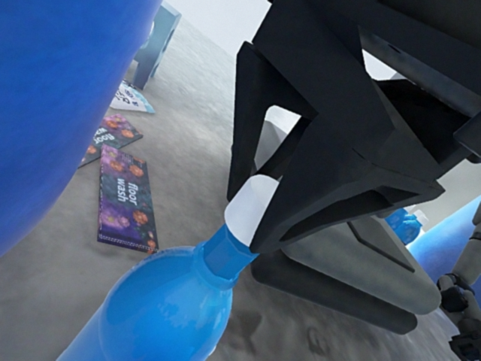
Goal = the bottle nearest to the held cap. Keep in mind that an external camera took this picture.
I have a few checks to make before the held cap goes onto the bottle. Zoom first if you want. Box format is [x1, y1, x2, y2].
[200, 180, 300, 280]
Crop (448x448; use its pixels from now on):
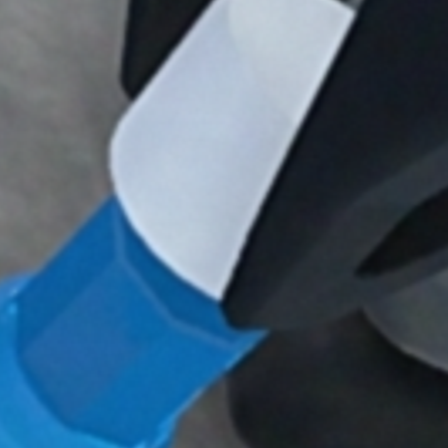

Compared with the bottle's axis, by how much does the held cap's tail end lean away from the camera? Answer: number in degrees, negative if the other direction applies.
-7.4

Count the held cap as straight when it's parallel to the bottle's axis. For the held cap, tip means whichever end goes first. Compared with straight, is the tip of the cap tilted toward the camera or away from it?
The tip is tilted 7.4° away from the camera.

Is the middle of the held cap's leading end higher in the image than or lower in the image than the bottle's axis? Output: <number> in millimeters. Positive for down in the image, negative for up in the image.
-2.9

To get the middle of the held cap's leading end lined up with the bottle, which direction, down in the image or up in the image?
down

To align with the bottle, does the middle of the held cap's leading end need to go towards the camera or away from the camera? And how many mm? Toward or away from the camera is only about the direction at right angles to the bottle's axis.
towards, 3.1 mm

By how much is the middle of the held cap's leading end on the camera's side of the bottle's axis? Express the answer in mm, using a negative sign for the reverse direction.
-3.1

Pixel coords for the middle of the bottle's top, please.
[193, 261]

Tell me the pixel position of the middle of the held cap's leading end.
[220, 199]

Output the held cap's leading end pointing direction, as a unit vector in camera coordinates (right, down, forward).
[-0.52, 0.68, 0.51]

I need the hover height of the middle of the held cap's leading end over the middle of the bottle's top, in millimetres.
6.9 mm

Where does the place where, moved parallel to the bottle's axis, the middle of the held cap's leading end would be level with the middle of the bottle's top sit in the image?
[186, 234]
